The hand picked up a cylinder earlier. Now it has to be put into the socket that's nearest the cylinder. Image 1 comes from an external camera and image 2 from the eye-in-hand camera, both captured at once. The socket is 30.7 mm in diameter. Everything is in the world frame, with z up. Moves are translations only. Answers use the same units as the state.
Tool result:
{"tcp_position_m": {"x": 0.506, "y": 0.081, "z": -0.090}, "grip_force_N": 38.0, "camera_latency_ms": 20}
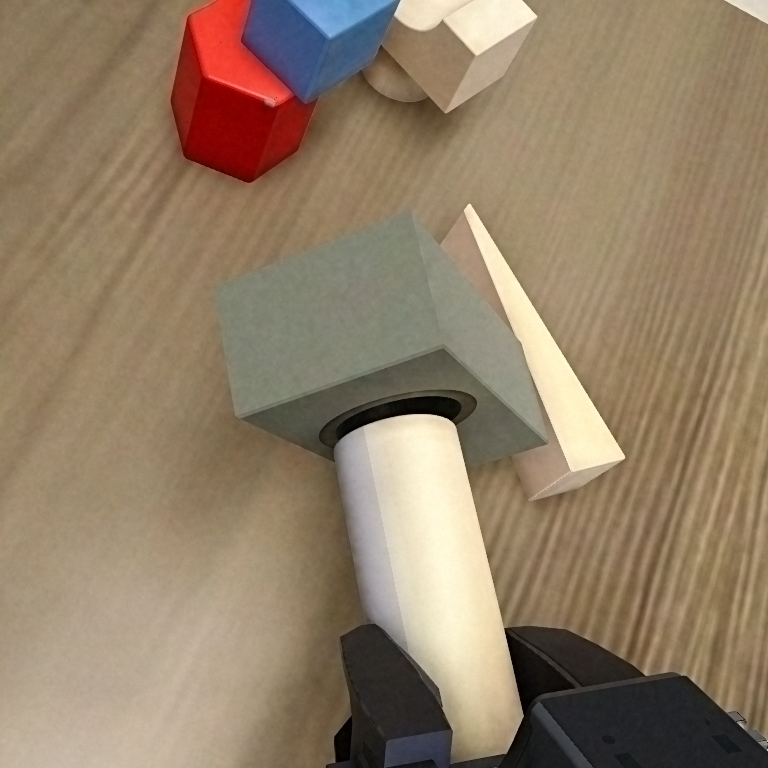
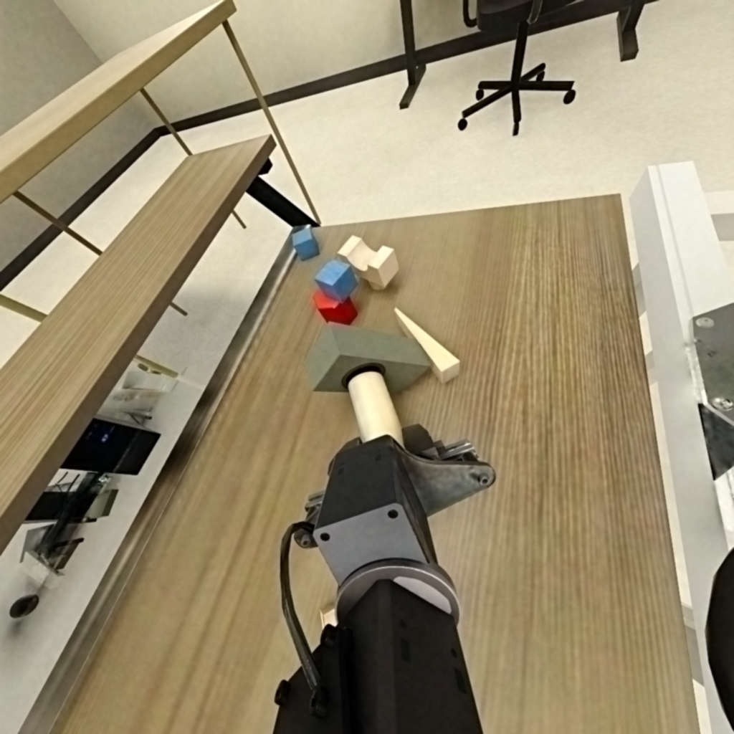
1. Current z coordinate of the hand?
-0.090

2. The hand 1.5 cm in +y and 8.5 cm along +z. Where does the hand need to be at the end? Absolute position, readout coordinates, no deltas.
{"x": 0.506, "y": 0.096, "z": -0.005}
